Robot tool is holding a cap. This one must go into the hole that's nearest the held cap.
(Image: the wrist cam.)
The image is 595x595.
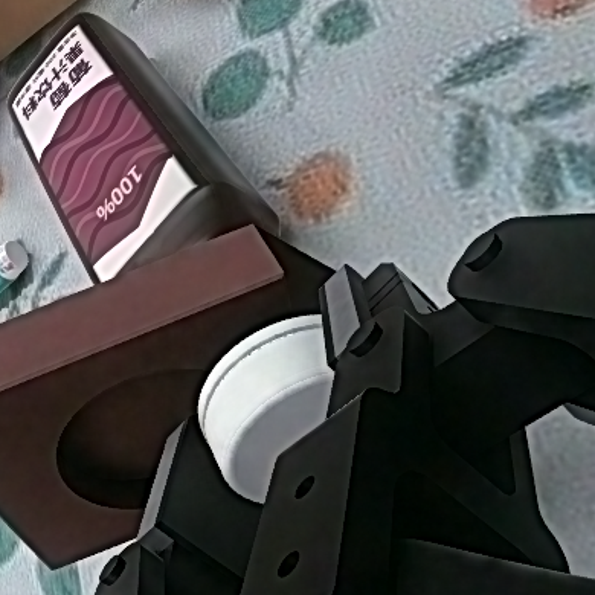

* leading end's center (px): (292,391)
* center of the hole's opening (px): (158,445)
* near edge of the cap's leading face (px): (270,323)
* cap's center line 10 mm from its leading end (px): (311,428)
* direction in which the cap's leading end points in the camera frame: [-0.40, -0.55, 0.74]
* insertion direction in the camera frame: [-0.44, -0.56, 0.70]
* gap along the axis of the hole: 8.7 mm
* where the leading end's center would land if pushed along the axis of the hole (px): (275,361)
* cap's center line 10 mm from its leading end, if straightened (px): (314,428)

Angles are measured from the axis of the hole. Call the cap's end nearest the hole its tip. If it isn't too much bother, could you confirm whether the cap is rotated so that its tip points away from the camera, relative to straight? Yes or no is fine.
Yes

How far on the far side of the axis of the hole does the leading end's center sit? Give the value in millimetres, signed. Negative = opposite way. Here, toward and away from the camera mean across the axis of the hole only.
-9.4

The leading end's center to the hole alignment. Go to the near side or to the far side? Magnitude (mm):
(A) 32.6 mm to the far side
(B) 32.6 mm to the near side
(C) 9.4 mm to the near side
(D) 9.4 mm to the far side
D

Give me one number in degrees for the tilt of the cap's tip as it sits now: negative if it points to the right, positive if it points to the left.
-2.2°

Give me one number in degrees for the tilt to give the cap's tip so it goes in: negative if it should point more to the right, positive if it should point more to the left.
+2.2°

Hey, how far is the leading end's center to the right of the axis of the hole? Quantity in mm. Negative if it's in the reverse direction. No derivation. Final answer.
28.8
